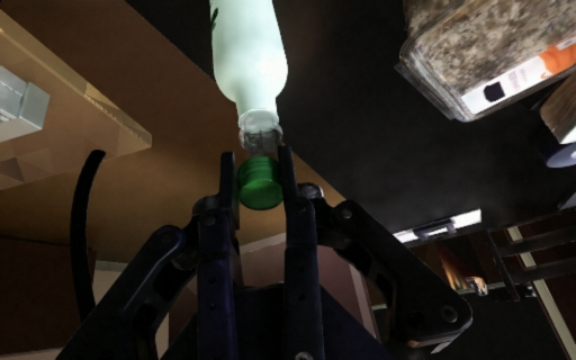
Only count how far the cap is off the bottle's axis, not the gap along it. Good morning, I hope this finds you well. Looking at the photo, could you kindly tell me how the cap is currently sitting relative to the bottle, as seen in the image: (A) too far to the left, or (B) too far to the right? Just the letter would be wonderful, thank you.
A

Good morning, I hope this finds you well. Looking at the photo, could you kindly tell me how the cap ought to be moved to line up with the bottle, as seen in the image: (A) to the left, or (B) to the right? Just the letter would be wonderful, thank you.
B

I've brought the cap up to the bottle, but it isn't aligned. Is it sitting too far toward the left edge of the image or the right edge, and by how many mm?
The left edge, 3.0 mm

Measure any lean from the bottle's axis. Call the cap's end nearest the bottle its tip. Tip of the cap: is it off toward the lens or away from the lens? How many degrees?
Away from the lens, 16.9°

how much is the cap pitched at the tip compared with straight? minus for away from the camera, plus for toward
-16.9°

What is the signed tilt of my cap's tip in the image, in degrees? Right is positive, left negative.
2.8°
